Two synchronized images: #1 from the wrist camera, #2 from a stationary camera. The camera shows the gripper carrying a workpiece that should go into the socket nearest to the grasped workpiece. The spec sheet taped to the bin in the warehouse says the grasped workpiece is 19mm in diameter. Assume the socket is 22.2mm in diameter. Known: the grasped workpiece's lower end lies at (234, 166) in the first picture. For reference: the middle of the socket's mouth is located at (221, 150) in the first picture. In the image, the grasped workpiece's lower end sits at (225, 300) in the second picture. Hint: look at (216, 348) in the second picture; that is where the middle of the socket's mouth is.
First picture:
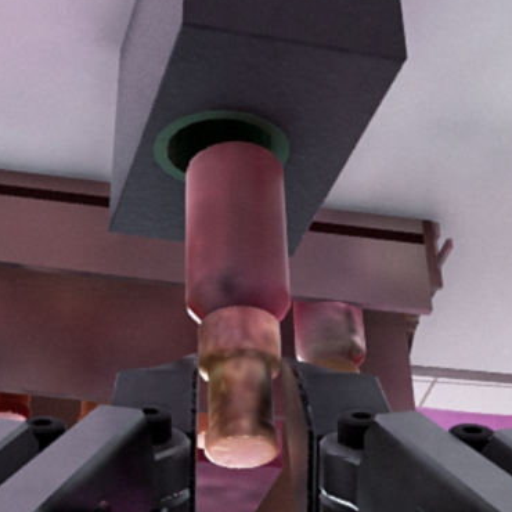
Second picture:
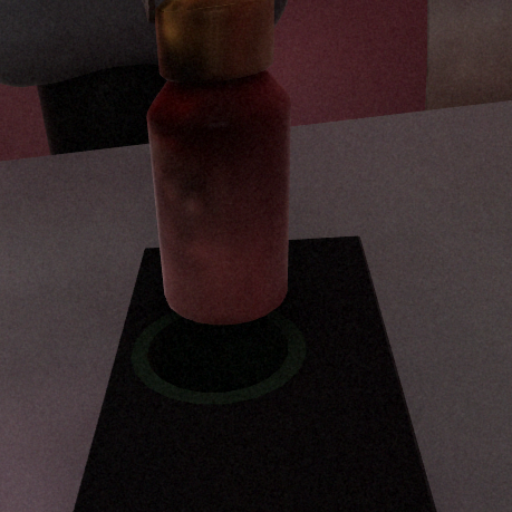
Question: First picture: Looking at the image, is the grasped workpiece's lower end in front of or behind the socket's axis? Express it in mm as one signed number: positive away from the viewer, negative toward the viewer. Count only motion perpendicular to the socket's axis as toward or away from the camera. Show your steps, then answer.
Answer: The first picture: leading end at (234, 166), socket at (221, 150)
The second picture: leading end at (225, 300), socket at (216, 348)
Let g be the gap along the axis, d the offset away from the first picture's camera, and s the offset to the right in the first picture
s ≈ 2.6 mm
In the first picture it looks 2.9 mm out along the axis: 0.82 g + 0.57 d = 2.9
In the second picture it looks 7.5 mm out along the axis: 0.81 g - 0.57 d + 0.1 s = 7.5
Solving: g = 6.2 mm, d = -3.9 mm
=> -3.9
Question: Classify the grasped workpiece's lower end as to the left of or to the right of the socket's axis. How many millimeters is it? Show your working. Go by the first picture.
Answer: Leading end at (234, 166), socket at (221, 150)
Gap along the axis ≈ 6.2 mm
Pushed straight in, it lands at (234, 139)
Its miss has a component of 13.0 px to the right
Scale that way ≈ 5.0 px/mm
Offset = 13.0 / 5.0 = 2.6 mm
=> Right, 2.6 mm
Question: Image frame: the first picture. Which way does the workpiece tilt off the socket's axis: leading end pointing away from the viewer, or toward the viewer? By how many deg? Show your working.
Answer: Leading end at (234, 166)
50 mm back along its center line: (242, 408)
If it were straight, that would be at (236, 411)
The difference has a component of 3.2 px toward the viewer
At about 2.45 px/mm, that's 3.2 / 2.45 = 1.3 mm
Its rear end leans asin(1.3 / 50) = 1° that way, so its leading end points away from the viewer
=> Away, 1°
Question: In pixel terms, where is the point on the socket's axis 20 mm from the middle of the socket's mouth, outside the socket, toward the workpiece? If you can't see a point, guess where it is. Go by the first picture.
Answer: (221, 237)
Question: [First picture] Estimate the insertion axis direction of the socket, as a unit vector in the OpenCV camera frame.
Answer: [0.02, -0.76, 0.65]
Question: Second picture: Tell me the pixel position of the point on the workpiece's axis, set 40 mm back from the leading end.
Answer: (214, 22)
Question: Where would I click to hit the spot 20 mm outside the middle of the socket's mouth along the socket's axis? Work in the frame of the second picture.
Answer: (208, 233)
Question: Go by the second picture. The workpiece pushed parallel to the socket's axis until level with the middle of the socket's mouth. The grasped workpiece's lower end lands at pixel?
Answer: (227, 332)
